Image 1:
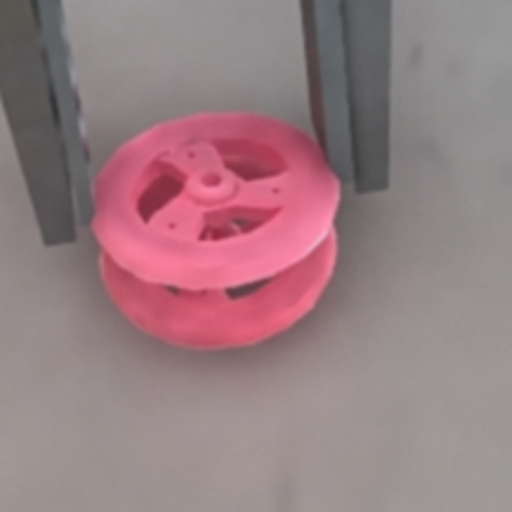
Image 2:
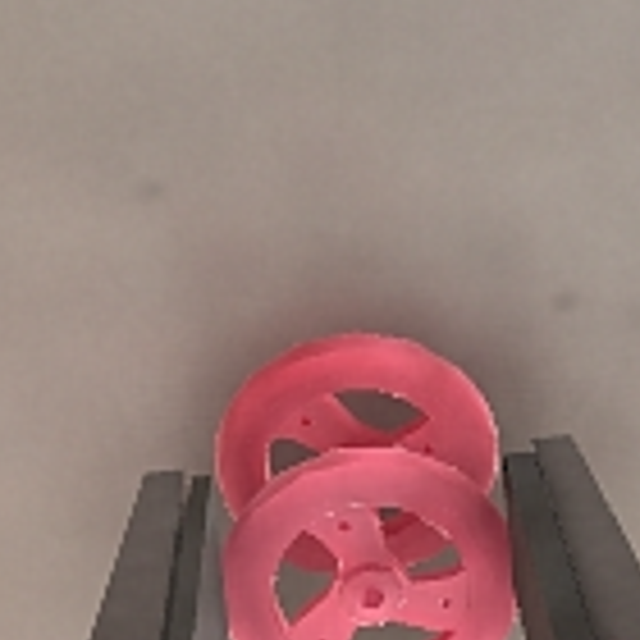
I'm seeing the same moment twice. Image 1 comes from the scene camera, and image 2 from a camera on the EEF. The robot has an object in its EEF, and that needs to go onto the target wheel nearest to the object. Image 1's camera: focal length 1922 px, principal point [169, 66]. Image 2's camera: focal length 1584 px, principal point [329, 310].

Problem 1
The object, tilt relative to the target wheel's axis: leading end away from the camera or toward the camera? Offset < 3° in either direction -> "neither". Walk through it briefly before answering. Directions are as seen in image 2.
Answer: Leading end at [368, 574]
10 mm back along its center line: [373, 625]
If it were straight, that would be at [373, 639]
The difference has a component of 13.1 px toward the camera
At about 7.97 px/mm, that's 13.1 / 7.97 = 1.6 mm
Its tail end leans asin(1.6 / 10) = 9° that way, so its leading end points away from the camera
So: Away
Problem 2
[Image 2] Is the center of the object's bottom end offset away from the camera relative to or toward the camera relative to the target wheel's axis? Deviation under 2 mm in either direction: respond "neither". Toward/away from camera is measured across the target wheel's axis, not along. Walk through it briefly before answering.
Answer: Image 2: leading end at [368, 574], target wheel at [357, 472]
Image 1: leading end at [215, 212], target wheel at [215, 236]
Let g be the gap along the axis, d the offset away from image 2's camera, and s the offset to the right in image 2
s ≈ 0.4 mm
In image 2 it looks 10.4 mm out along the axis: 0.58 g + 0.82 d = 10.4
In image 1 it looks 3.0 mm out along the axis: 0.64 g - 0.77 d + 0.01 s = 3.0
Solving: g = 10.8 mm, d = 5.1 mm
So: Away
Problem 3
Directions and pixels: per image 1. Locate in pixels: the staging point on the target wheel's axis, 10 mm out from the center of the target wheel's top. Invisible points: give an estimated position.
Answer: [208, 185]
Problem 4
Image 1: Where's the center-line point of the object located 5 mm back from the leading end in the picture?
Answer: [211, 180]
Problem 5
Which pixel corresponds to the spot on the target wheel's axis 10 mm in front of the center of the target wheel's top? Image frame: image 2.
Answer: [361, 529]
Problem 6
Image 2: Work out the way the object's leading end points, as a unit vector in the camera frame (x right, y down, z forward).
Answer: [-0.02, -0.34, 0.94]
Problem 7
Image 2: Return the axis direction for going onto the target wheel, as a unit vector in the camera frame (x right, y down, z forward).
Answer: [-0.03, -0.49, 0.87]
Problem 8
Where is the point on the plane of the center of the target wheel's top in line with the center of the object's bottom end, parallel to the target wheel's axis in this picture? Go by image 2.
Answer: [363, 511]
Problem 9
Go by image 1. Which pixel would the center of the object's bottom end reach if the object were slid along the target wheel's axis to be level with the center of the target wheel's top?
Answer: [223, 267]
